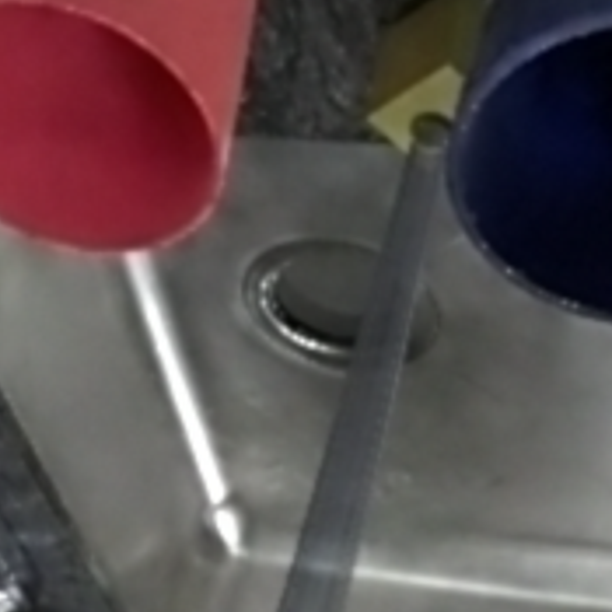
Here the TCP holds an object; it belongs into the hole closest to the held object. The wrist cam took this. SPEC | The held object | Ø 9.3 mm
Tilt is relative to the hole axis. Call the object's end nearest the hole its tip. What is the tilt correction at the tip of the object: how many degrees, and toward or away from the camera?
17° toward the camera
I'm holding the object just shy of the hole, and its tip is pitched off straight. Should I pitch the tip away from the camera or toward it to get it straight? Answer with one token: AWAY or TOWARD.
TOWARD
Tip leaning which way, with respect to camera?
Away from the camera.
